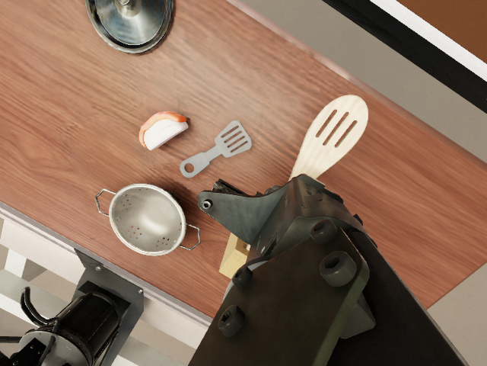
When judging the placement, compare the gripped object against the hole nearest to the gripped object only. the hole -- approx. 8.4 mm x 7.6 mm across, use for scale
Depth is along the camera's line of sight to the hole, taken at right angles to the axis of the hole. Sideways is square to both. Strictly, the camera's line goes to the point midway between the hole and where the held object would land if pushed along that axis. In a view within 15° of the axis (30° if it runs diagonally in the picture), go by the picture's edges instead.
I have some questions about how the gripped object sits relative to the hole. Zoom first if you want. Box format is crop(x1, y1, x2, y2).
crop(210, 220, 310, 320)
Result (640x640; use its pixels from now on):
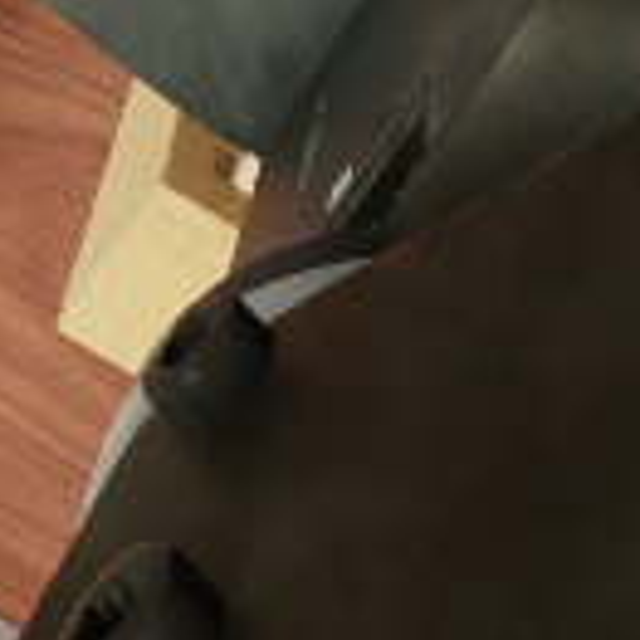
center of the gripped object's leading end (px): x=254, y=185
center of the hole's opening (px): x=238, y=172
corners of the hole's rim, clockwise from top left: x=216, y=144, x=263, y=172, x=260, y=202, x=211, y=173
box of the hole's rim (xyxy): [211, 144, 263, 202]
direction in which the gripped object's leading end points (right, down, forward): [-0.46, 0.78, 0.43]

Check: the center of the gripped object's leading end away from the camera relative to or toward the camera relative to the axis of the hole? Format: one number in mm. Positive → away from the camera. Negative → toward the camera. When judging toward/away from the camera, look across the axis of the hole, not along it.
-3.1

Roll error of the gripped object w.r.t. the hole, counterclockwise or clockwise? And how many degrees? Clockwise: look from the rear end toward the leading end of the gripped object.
Unclear from this view: probably between 16° clockwise and 26° counterclockwise. I'd look again from closer, or from another side.
